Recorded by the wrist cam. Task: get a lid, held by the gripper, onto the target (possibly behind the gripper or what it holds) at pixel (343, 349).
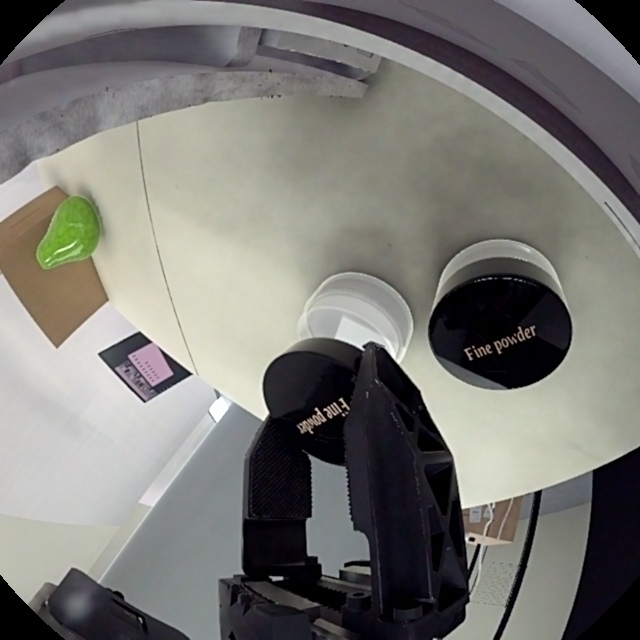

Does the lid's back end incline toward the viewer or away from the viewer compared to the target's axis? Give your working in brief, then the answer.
If it were straight, the lid would be seen about 63° from end-on
It's seen about 47° from end-on
Its back end leans 63 - 47 = 16° toward the viewer, so its leading end points away from the viewer
So: Toward
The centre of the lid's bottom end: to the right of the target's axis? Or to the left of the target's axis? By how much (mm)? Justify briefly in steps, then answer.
Leading end at x=335, y=399, target at x=343, y=349
Gap along the axis ≈ 26.3 mm
Pushed straight on, it lands at x=361, y=350
Its miss has a component of 16.3 px to the right
Scale that way ≈ 2.29 px/mm
Offset = 16.3 / 2.29 = 7.1 mm
So: Right, 7.1 mm
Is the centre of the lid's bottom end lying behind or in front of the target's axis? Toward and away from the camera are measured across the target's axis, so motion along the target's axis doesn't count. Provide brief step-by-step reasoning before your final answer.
Leading end at x=335, y=399, target at x=343, y=349
Gap along the axis ≈ 26.3 mm
Pushed straight on, it lands at x=361, y=350
Its miss has a component of 7.4 px toward the viewer
Scale that way ≈ 1.39 px/mm
Offset = 7.4 / 1.39 = 5.3 mm
So: In front
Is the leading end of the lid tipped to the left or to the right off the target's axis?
Right
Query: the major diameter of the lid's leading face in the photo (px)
137 px
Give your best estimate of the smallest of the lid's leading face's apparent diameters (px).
96 px
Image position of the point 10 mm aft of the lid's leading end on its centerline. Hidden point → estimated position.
x=323, y=415
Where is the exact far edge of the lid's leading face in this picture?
x=312, y=431
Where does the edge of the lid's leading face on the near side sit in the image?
x=367, y=352
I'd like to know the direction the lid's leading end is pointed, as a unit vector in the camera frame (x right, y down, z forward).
[0.48, -0.37, 0.79]
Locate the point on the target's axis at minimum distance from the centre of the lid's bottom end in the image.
x=316, y=395
